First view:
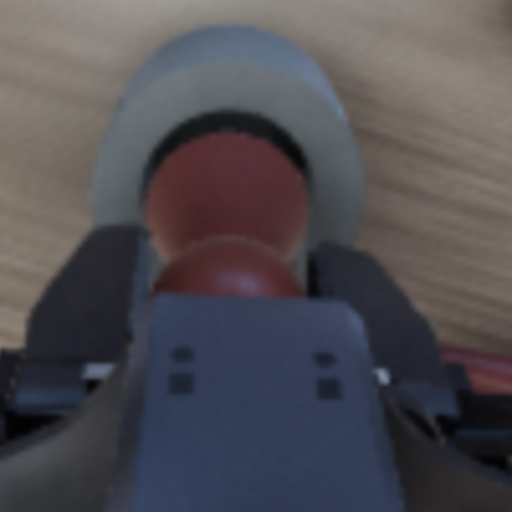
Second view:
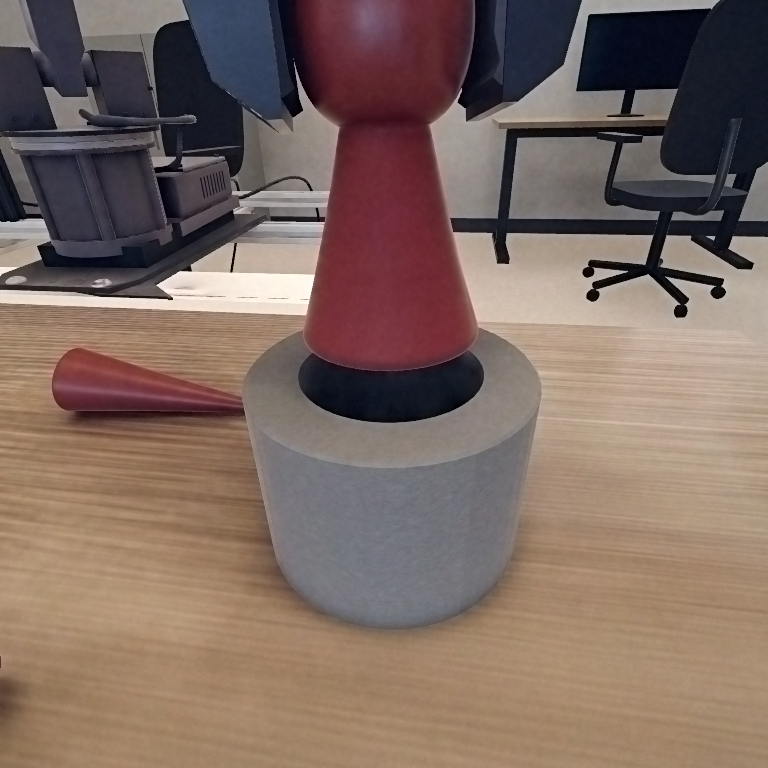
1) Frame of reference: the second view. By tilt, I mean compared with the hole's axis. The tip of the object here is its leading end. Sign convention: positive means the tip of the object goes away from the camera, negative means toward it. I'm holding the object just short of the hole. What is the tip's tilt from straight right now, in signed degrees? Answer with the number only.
-4
